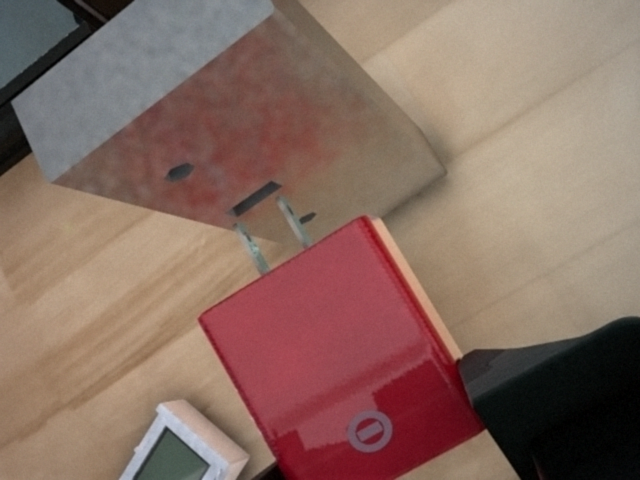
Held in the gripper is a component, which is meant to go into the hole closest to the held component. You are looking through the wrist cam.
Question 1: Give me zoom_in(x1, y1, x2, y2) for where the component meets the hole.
zoom_in(140, 120, 390, 370)
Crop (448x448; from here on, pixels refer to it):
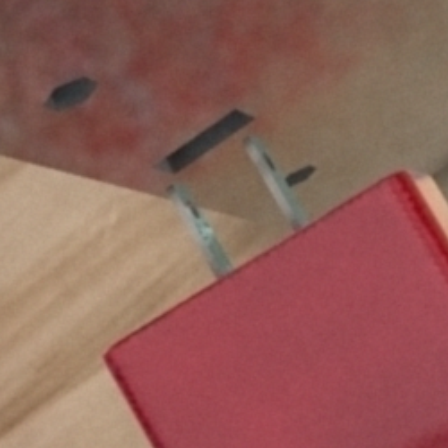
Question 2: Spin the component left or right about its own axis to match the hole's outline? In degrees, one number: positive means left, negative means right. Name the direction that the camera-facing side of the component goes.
4
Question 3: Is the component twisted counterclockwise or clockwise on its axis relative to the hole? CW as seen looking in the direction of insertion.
Clockwise
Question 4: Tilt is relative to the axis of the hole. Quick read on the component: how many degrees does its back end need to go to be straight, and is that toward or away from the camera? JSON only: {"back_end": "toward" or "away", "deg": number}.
{"back_end": "toward", "deg": 10}
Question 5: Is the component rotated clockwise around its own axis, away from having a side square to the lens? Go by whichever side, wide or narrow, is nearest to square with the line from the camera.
No
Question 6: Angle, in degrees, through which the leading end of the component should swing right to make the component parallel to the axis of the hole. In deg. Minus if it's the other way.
2
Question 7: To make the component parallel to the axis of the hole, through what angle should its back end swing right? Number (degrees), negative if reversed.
-2
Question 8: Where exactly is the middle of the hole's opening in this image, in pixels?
[203, 142]
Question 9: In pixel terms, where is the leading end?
[211, 161]
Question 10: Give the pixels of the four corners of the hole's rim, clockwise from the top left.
[150, 167], [235, 108], [256, 118], [174, 174]
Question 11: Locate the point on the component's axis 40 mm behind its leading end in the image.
[358, 413]
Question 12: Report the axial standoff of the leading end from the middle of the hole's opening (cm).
0.32 cm
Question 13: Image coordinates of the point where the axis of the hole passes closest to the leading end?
[213, 161]
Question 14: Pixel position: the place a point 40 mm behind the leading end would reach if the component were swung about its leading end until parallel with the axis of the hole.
[347, 415]
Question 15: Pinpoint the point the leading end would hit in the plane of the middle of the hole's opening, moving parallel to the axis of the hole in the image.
[201, 142]
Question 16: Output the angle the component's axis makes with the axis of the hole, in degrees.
10 degrees
